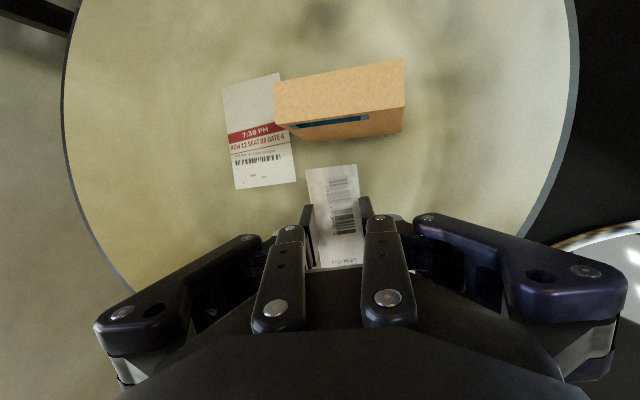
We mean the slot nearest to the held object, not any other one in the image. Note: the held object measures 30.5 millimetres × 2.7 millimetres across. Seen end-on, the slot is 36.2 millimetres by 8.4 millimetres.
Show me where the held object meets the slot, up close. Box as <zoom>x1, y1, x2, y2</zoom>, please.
<zoom>180, 50, 420, 290</zoom>
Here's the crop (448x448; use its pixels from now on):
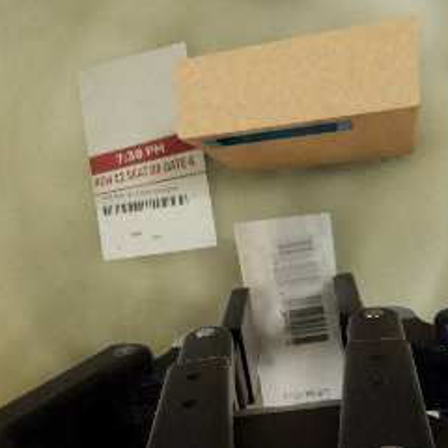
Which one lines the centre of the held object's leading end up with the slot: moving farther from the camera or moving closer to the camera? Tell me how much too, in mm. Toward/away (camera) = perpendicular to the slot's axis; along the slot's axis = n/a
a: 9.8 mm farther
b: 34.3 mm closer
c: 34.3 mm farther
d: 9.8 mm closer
d
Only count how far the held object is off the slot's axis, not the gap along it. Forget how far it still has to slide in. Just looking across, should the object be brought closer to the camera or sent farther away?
closer
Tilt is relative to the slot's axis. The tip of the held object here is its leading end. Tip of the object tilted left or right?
Left
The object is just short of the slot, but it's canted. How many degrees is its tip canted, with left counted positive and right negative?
+4°
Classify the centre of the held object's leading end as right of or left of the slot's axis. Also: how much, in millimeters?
right, 0.1 mm
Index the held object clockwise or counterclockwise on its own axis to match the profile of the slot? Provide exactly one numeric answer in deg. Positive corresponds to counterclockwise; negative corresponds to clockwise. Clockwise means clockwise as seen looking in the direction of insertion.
10
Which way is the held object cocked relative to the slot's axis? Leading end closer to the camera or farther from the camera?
closer
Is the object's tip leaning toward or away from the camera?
It's leaning toward the camera.
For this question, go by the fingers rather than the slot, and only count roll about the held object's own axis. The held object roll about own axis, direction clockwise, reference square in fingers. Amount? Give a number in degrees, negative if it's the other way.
-2
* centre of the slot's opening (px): (276, 135)
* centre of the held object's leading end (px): (281, 217)
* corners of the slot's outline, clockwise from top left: (213, 139), (336, 122), (340, 130), (223, 146)
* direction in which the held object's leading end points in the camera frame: [-0.13, -0.98, -0.12]
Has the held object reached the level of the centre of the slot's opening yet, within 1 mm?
no
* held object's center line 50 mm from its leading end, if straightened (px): (289, 375)
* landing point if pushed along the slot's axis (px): (277, 143)
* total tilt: 7°
